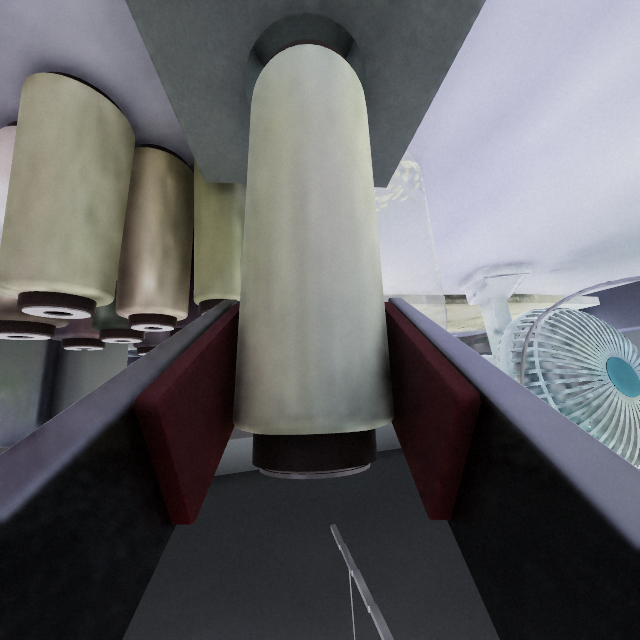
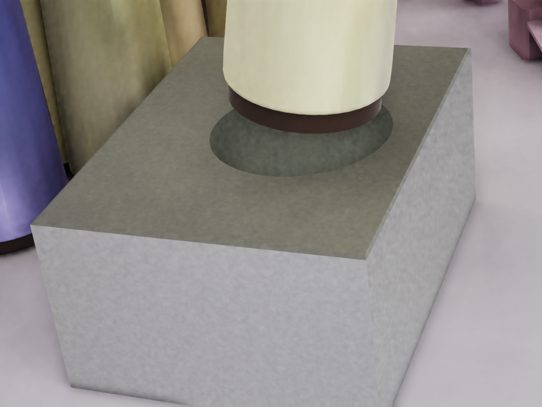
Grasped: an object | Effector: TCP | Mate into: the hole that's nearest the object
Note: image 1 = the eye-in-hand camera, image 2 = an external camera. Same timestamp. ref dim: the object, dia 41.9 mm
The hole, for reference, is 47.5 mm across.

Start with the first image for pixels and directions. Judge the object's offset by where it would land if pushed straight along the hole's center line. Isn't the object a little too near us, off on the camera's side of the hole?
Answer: Yes

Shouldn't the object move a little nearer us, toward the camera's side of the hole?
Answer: No

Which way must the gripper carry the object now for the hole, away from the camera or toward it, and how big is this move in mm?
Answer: Away from the camera, 2.1 mm.

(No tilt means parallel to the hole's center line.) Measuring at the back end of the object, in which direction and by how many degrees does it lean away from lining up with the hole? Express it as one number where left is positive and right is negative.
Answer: +2°

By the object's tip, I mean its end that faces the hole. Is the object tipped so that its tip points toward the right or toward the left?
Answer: Its tip points toward the right.

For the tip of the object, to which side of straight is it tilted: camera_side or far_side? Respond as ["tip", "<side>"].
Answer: ["tip", "far_side"]

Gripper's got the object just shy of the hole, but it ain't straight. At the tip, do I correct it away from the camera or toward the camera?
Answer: Toward
